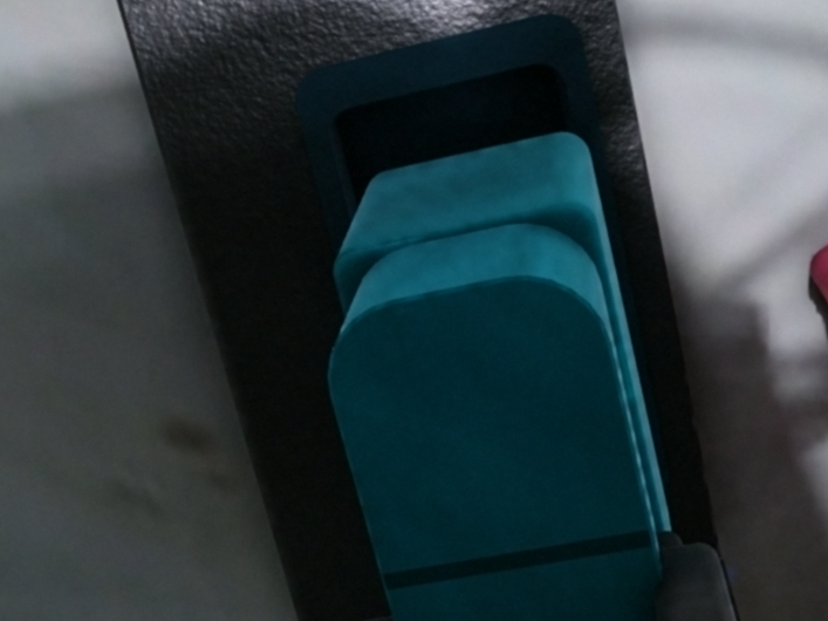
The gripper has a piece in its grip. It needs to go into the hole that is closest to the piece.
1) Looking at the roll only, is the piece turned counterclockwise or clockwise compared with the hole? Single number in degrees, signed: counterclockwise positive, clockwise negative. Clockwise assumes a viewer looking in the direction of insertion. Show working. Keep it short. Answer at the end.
Across its leading end, its midline runs from (413, 379) to (630, 337)
Matched to the hole, that would run from (413, 378) to (630, 339)
So it's rolled about 1° counterclockwise
=> 1
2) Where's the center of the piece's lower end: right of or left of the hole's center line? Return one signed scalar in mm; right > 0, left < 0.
2.6
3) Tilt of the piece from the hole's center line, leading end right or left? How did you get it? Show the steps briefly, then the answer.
Leading end at (520, 359)
50 mm back along its center line: (516, 529)
If it were straight, that would be at (560, 529)
The difference has a component of 43.1 px left
At about 9.17 px/mm, that's 43.1 / 9.17 = 4.7 mm
Its tail end leans asin(4.7 / 50) = 5° that way, so its leading end points right
=> Right
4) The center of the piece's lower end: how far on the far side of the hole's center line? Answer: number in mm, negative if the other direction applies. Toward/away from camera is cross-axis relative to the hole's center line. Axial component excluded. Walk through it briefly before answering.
Leading end at (520, 359), hole at (489, 297)
Gap along the axis ≈ 12.0 mm
Pushed straight in, it lands at (513, 330)
Its miss has a component of 37.7 px away from the camera
Scale that way ≈ 6.04 px/mm
Offset = 37.7 / 6.04 = 6.2 mm
=> 6.2
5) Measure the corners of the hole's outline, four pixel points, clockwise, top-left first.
(323, 113), (560, 58), (643, 467), (425, 512)
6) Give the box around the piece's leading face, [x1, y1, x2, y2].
[360, 125, 672, 568]
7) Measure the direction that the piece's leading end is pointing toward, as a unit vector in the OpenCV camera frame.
[0.11, -0.27, 0.96]
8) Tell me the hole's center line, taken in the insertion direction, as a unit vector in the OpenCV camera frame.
[0.01, -0.27, 0.96]
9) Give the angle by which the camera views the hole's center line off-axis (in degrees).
19
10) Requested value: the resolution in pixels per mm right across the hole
6.4
